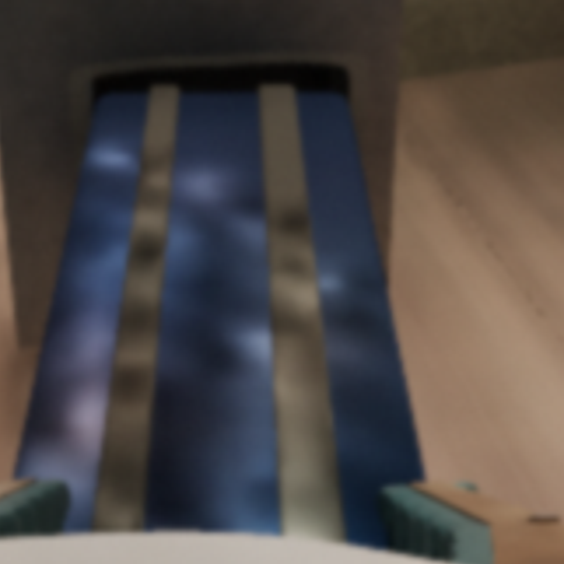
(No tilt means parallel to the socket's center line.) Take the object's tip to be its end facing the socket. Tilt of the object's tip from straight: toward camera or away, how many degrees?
Toward, 3°

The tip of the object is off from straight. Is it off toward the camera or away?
toward

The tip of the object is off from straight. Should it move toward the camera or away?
away

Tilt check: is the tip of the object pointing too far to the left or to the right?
right
